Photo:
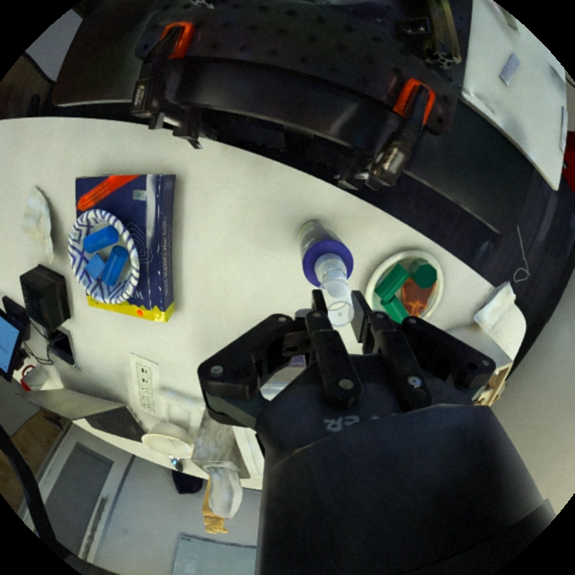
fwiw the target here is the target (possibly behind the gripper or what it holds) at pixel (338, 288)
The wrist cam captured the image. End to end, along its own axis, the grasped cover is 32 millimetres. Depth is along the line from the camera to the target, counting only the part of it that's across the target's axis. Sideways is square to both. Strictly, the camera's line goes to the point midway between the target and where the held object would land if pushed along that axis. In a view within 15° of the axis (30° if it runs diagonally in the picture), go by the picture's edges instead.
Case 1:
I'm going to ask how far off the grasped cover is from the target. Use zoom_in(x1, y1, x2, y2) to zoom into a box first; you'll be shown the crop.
zoom_in(290, 250, 390, 350)
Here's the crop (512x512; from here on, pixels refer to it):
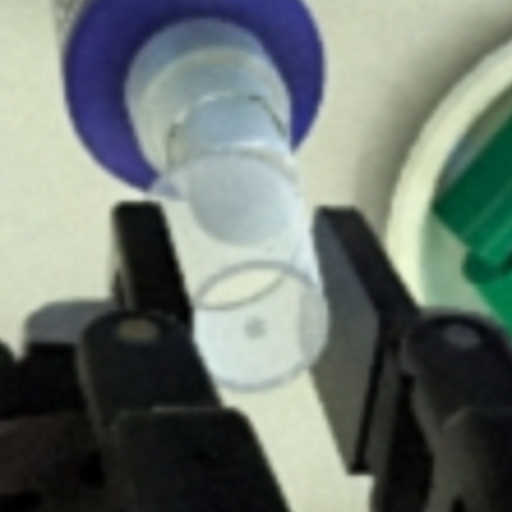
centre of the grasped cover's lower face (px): [220, 231]
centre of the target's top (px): [247, 196]
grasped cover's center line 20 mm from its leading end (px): [242, 289]
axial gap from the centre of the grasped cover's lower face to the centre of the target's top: 0.4 cm
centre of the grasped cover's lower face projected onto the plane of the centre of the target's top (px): [215, 218]
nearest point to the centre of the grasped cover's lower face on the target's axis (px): [253, 208]

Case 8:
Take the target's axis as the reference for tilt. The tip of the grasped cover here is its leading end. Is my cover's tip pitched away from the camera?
Yes.

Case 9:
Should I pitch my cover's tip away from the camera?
No.

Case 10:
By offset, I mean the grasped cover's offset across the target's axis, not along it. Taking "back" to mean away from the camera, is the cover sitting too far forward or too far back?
too far back

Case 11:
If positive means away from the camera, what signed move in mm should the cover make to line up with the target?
-1 mm
